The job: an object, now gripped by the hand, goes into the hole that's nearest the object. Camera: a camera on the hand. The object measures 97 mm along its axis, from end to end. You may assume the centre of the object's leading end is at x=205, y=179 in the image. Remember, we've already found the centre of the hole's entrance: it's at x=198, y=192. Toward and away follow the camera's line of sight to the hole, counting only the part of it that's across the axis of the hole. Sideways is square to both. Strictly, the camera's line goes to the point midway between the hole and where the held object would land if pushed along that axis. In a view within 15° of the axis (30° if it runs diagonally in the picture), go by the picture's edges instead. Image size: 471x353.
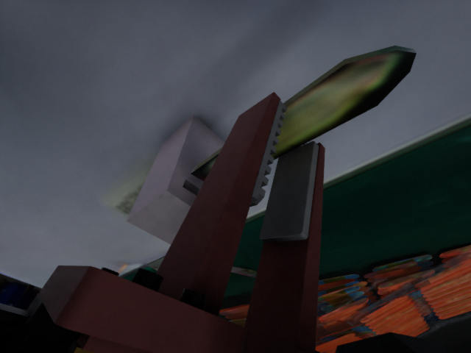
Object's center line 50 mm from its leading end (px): x=280, y=132
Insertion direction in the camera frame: [-0.73, 0.48, 0.48]
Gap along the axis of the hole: 8.6 mm
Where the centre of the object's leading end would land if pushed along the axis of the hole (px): x=194, y=187
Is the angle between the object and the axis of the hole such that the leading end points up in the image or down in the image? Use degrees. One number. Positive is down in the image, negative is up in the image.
-2
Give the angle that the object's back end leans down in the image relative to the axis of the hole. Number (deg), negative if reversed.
2
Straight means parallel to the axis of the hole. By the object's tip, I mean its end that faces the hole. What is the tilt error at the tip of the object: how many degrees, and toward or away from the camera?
10° away from the camera
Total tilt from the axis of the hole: 10°
